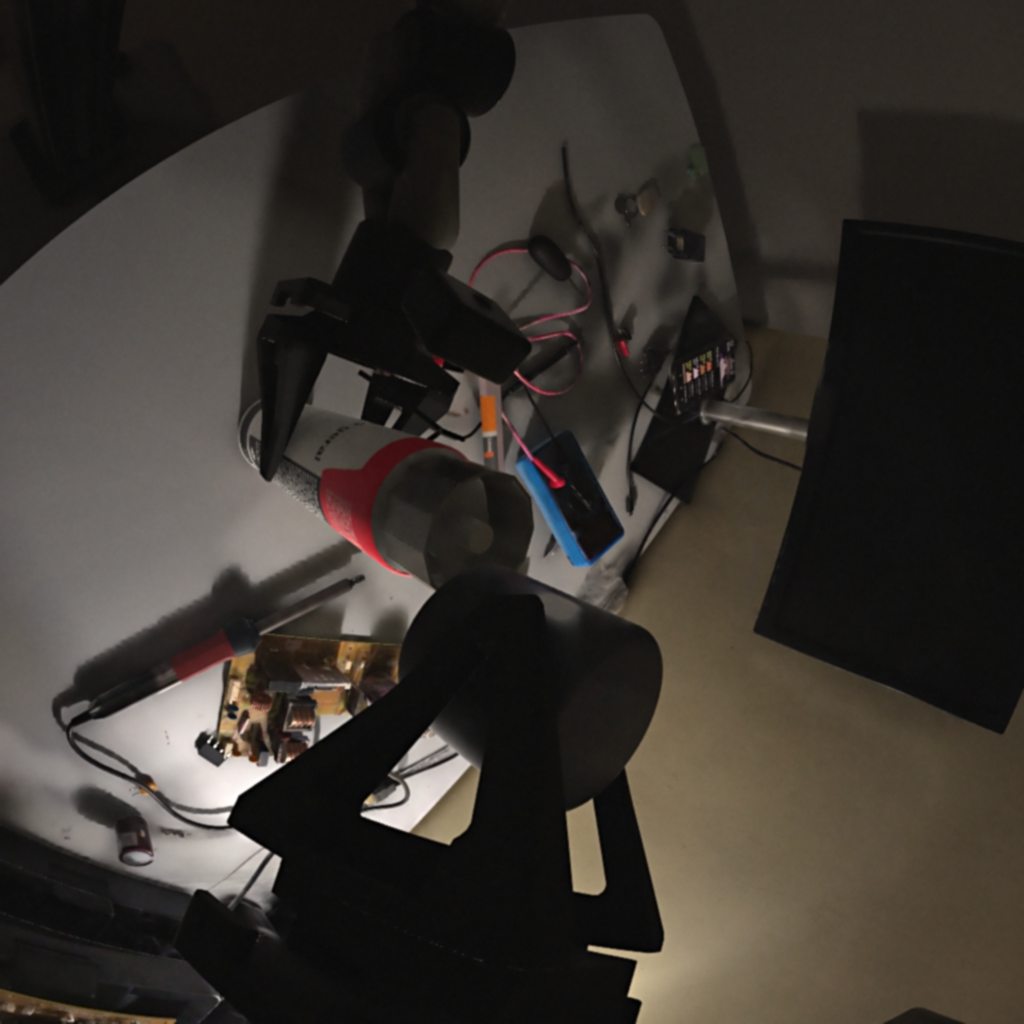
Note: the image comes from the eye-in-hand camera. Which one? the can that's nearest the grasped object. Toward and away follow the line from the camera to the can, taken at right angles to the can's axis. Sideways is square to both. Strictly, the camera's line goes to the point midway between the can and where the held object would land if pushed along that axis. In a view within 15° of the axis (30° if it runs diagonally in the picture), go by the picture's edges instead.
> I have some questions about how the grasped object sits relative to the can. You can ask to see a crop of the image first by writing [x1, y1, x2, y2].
[190, 330, 670, 810]
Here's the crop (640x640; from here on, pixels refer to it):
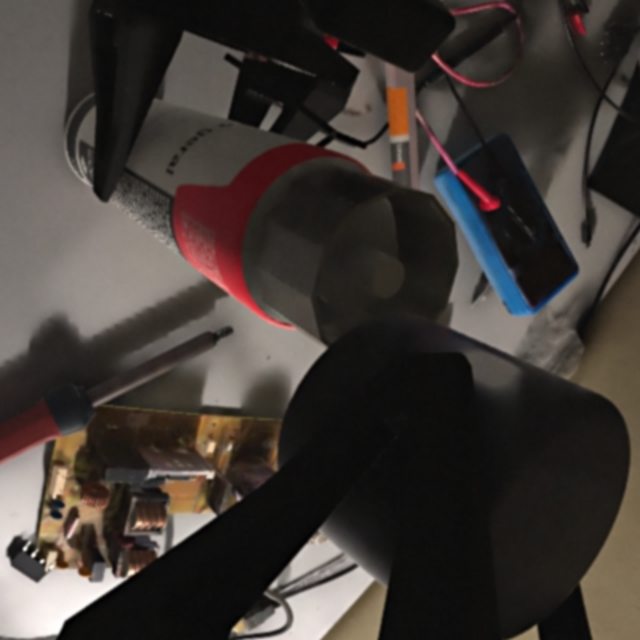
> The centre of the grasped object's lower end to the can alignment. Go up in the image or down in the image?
up
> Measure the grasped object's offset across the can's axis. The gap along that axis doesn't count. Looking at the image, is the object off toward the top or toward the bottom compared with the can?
It's off toward the bottom of the image.
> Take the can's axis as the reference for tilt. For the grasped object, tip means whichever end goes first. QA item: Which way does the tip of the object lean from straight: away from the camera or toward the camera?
The tip leans 3° away from the camera.
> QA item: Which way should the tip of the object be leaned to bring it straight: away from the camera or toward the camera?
The tip should be leaned 3° toward the camera.
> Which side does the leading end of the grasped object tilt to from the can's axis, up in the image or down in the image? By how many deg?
3° down
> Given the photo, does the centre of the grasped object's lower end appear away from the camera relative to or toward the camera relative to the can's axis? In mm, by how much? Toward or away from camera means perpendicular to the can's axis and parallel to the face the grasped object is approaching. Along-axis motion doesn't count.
1 mm toward
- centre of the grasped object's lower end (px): (380, 427)
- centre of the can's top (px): (391, 279)
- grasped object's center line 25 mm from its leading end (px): (457, 475)
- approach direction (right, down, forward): [-0.67, -0.27, 0.69]
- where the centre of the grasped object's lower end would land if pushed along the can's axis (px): (324, 386)
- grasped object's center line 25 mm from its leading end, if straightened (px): (458, 481)
